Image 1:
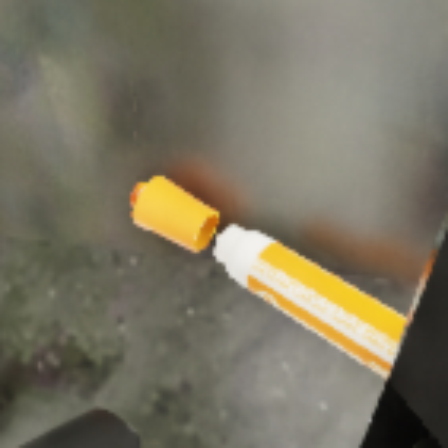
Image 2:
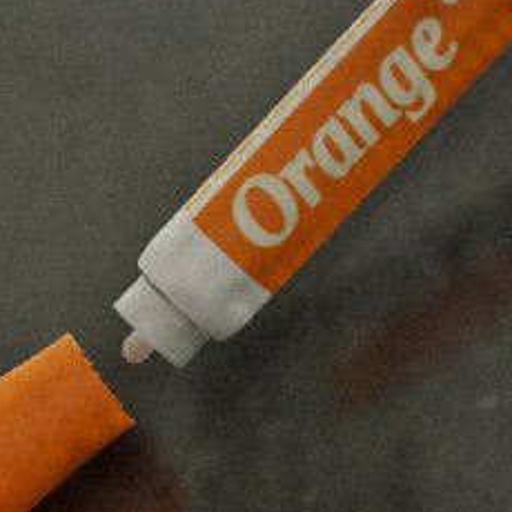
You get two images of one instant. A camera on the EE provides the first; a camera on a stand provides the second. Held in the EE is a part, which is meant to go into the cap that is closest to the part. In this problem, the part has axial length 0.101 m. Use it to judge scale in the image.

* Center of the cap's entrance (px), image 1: (206, 231)
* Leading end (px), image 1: (217, 237)
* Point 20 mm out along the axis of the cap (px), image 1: (258, 261)
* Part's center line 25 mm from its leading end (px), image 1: (277, 274)
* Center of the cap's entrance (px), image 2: (101, 378)
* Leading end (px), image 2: (126, 359)
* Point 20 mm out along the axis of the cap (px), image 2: (222, 290)
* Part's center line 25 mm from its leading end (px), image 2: (254, 222)
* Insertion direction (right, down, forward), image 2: [-0.81, 0.59, 0.01]
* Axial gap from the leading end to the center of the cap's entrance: 4.2 mm
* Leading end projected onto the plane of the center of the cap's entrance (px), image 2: (100, 378)
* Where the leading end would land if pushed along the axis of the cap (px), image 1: (206, 231)

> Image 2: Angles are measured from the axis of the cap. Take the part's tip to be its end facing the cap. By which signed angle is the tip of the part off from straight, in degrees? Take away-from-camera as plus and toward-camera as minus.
+5°

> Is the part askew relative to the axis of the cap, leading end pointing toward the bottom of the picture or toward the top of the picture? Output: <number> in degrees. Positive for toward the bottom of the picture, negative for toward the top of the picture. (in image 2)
11

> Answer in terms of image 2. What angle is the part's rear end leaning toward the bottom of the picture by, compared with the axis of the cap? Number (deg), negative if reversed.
-11

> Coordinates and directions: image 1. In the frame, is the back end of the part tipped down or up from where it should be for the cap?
down
